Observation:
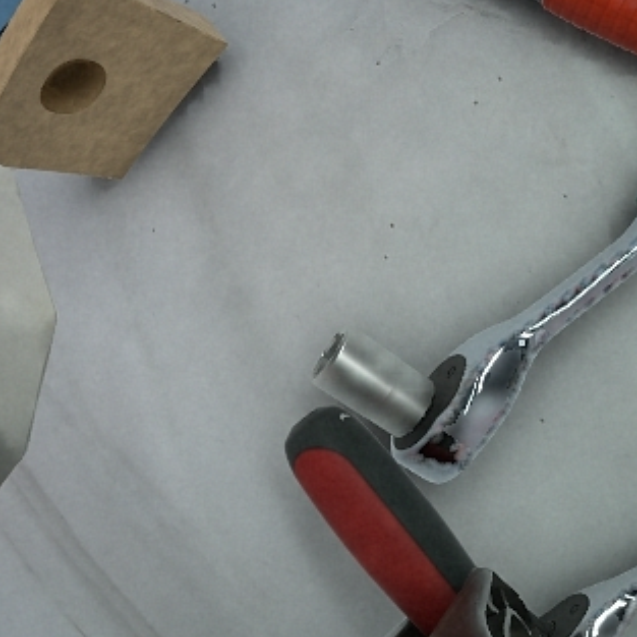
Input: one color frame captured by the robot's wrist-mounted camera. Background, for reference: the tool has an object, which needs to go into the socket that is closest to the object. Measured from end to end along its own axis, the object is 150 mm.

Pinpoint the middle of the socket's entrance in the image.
(73, 87)
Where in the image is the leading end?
(305, 417)
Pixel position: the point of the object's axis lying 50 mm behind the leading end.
(448, 605)
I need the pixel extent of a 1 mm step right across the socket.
3.5
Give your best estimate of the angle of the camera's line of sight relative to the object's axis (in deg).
84.8°
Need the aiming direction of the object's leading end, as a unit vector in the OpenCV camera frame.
[-0.59, -0.80, 0.08]
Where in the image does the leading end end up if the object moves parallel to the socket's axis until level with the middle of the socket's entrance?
(94, 74)
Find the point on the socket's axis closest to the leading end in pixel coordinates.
(278, 436)
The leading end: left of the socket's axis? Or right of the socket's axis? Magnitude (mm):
Right, 6.8 mm
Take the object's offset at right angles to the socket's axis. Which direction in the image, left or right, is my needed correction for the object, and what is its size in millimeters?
Left, 6.8 mm
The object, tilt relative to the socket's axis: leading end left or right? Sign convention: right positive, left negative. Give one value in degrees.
-1.2
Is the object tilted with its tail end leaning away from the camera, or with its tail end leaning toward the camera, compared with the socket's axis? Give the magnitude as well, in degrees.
Away, 0.8°
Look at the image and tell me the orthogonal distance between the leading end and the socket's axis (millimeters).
6.9 mm
